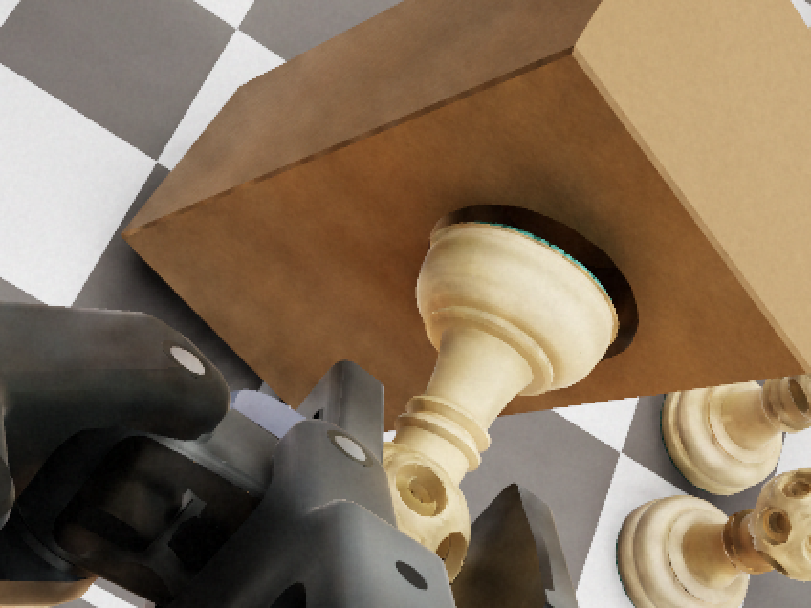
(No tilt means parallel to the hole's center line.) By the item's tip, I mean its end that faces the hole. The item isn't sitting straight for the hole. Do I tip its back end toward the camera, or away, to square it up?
Toward

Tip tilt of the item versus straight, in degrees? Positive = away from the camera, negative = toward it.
-8°

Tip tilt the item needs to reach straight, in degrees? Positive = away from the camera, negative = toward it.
+8°

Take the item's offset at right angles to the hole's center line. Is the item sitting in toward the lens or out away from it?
in

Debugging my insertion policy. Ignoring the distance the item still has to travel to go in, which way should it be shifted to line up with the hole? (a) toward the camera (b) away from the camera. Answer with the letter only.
b

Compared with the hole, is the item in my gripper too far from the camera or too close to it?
It's too close to the camera.
